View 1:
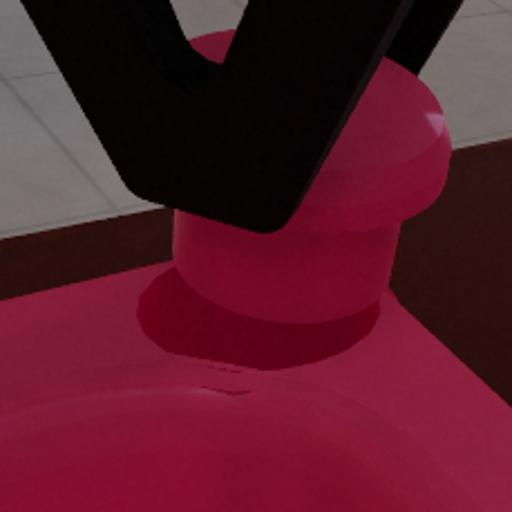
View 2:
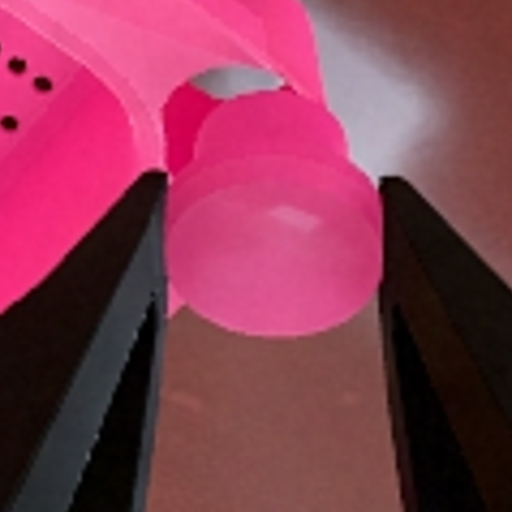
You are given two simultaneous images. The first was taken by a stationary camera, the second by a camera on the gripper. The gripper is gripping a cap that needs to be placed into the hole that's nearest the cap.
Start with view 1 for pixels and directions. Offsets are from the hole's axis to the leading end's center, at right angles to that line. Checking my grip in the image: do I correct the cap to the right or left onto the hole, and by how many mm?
Left, 2 mm
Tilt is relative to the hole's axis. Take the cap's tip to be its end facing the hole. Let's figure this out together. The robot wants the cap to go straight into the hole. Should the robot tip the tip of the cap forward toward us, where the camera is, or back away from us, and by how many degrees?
Forward toward us, 5 degrees.
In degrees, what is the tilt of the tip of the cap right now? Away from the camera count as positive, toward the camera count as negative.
+5°
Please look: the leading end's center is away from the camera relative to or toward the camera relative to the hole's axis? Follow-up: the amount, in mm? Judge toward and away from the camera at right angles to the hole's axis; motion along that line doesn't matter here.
Away, 4 mm
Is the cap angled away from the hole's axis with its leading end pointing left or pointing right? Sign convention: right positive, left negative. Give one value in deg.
-7
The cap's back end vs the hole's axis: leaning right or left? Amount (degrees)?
Right, 7 degrees
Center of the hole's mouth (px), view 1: [262, 305]
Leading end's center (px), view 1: [284, 259]
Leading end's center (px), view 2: [271, 150]
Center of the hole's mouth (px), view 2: [236, 137]
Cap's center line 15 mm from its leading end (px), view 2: [272, 231]
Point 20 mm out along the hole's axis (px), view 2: [235, 226]
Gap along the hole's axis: 3 mm
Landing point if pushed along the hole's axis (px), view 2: [270, 139]
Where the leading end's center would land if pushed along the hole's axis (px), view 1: [285, 282]
